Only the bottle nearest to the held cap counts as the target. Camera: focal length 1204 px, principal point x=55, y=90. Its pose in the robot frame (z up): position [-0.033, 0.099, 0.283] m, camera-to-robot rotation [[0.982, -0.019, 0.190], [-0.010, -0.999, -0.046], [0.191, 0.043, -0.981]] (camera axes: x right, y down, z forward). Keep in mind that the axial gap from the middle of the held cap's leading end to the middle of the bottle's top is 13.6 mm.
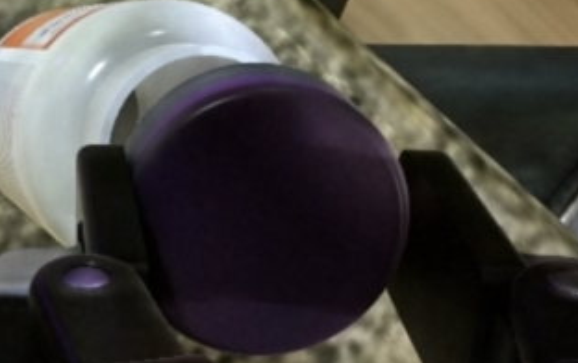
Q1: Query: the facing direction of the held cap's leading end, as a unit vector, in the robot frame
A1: [0.16, 0.20, -0.97]
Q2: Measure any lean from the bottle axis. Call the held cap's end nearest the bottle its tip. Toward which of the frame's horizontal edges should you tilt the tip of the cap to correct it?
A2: Toward the bottom edge
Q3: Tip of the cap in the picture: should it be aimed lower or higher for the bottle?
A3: lower
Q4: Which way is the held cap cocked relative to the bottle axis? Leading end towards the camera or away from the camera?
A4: away
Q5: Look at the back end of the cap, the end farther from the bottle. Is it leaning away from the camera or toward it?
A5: Toward it
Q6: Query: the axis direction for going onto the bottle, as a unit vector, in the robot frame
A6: [0.00, 0.00, -1.00]
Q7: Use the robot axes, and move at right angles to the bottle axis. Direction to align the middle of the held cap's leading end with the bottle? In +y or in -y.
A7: +y
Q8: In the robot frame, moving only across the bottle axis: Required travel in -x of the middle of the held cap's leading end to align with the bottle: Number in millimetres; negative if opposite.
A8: +2.2
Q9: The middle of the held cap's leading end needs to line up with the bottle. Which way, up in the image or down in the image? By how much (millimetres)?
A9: 3.6 mm up
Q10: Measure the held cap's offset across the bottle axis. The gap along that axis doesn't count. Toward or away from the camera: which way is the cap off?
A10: Away from the camera
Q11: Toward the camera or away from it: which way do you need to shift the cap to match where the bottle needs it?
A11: Toward
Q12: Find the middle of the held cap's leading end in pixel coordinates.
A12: x=248, y=193
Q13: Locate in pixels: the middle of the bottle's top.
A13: x=205, y=153
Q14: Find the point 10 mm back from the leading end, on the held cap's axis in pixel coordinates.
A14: x=262, y=217
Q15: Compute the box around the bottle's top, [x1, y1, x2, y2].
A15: [100, 45, 307, 261]
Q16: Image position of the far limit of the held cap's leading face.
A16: x=372, y=237
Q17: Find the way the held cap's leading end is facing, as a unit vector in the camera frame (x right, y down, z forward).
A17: [-0.03, -0.24, 0.97]
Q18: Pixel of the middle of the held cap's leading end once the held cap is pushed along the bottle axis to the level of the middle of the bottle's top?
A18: x=218, y=182
